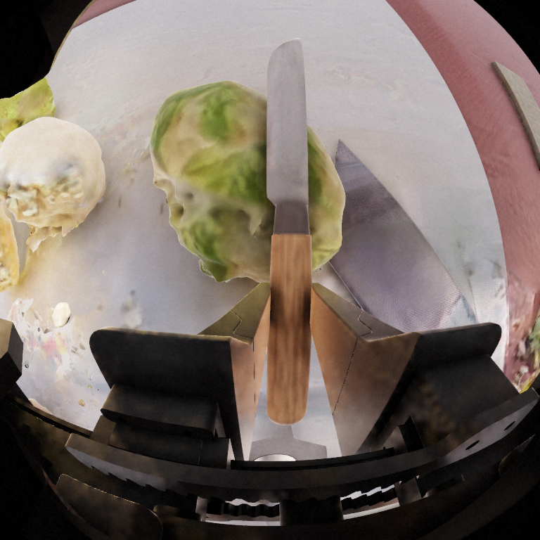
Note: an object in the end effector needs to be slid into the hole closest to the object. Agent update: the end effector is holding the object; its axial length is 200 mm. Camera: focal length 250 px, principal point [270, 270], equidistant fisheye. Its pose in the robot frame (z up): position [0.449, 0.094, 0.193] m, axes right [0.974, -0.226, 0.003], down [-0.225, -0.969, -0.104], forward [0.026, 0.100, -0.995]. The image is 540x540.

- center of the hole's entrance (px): [273, 463]
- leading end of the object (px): [286, 418]
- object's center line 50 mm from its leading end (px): [289, 337]
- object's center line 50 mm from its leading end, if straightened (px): [278, 330]
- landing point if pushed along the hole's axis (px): [289, 452]
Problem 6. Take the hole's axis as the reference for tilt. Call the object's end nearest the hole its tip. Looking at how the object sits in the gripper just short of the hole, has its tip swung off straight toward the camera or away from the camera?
Its tip has swung 15° away from the camera.
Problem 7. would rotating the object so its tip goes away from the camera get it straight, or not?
no
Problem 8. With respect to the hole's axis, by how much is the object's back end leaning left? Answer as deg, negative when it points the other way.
-5
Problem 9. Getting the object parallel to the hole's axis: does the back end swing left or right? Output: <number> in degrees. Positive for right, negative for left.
-5
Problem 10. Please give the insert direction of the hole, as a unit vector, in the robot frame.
[-0.14, -0.99, 0.00]
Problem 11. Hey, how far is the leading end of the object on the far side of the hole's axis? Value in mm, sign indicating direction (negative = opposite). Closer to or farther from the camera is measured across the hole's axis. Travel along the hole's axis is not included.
10.1
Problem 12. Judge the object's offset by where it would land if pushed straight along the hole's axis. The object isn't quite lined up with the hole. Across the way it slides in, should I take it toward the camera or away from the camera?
toward
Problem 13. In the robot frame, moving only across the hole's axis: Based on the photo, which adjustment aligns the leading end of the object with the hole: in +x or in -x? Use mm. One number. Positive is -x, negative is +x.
8.7
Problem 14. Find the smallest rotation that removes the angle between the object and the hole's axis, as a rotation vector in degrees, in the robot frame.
[-14, 2, 5]
